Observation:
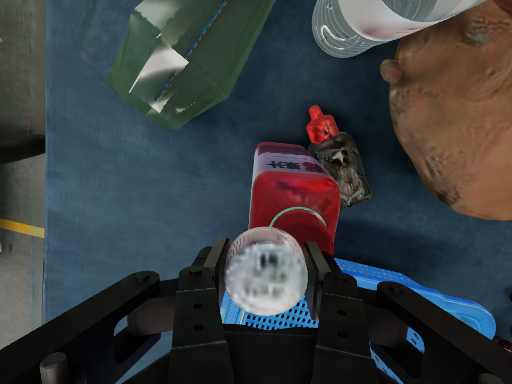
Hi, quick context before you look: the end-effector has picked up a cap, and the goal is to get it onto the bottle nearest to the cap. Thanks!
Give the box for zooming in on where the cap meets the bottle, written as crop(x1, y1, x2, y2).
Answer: crop(180, 130, 410, 360)
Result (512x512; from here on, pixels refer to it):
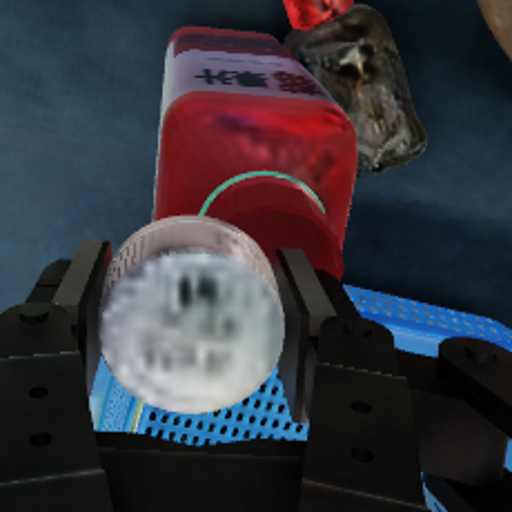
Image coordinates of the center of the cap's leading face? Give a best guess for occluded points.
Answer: (189, 295)
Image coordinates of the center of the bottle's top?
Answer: (271, 269)
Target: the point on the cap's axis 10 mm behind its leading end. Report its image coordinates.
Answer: (190, 318)
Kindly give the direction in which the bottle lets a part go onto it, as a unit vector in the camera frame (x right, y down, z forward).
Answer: [0.01, -0.32, 0.95]
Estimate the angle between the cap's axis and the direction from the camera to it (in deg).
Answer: 29
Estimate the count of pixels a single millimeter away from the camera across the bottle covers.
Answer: 3.7
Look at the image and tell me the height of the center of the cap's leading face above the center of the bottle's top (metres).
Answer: 0.0058
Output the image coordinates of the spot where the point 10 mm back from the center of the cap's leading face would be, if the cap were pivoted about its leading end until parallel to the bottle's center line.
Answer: (190, 321)
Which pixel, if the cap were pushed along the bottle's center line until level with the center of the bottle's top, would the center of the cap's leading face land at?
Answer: (189, 282)
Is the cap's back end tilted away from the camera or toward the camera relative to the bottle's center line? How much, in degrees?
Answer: 4° toward
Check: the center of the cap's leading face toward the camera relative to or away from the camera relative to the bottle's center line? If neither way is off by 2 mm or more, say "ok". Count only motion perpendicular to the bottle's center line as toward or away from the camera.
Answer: ok
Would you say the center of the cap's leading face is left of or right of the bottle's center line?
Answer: left
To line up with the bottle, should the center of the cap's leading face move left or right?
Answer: right
